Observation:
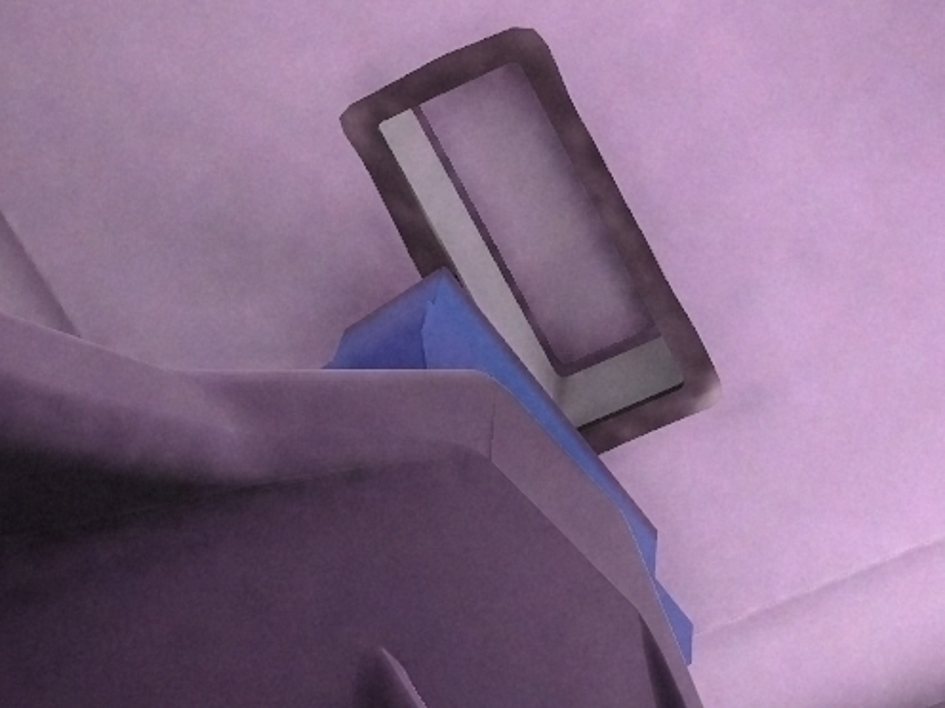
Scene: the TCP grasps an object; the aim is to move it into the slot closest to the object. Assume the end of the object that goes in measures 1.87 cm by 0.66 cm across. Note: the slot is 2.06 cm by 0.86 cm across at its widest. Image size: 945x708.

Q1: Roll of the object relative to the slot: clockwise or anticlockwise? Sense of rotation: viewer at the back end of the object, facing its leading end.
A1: anticlockwise
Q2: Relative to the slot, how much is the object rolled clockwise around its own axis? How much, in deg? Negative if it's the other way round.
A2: -10
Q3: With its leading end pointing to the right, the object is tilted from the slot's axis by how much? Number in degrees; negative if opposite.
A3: +1
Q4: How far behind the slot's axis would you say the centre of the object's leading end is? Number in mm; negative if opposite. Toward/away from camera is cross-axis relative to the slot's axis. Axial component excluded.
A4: +7.1
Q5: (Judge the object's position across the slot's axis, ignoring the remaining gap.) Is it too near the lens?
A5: No
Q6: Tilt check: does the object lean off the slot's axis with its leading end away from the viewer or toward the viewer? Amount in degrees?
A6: toward, 1°
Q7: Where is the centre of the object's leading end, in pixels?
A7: (504, 432)
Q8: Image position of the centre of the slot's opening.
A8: (534, 259)
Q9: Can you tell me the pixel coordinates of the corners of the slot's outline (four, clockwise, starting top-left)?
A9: (371, 125), (518, 56), (690, 386), (549, 446)
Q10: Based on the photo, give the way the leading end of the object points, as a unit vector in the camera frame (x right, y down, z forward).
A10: [0.04, -0.44, 0.90]
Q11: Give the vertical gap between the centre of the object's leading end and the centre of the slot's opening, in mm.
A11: 6.7 mm
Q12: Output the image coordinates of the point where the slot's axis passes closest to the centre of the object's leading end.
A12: (525, 308)
